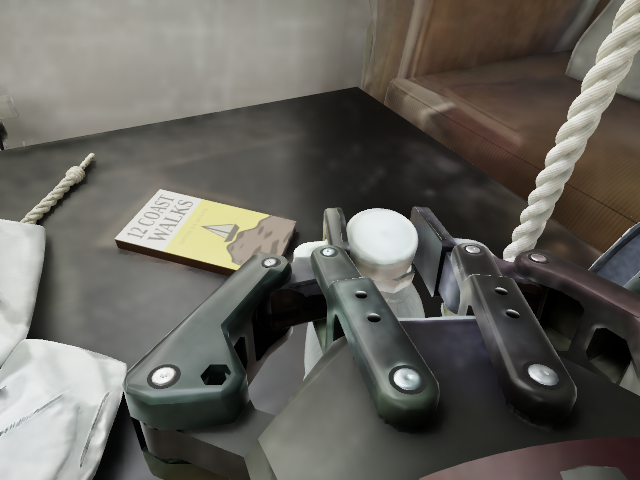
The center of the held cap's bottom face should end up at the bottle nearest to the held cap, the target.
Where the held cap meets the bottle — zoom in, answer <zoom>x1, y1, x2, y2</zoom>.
<zoom>300, 190, 450, 340</zoom>
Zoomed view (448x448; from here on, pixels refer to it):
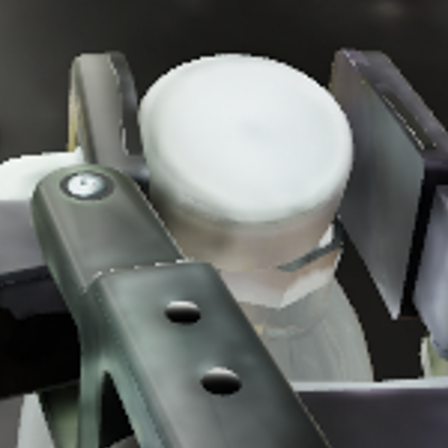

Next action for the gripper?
Swing the held cap's top 9° to the far side, pivoting on its leading end. Shift the held cap 5.2 mm right and 2.1 mm to the far side. Then slide it straight on.
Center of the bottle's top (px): (264, 206)
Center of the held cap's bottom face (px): (232, 183)
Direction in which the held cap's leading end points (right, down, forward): [-0.01, 0.62, 0.79]
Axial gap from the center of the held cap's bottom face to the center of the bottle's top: 4.6 mm
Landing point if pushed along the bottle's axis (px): (226, 205)
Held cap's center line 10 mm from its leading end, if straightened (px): (246, 132)
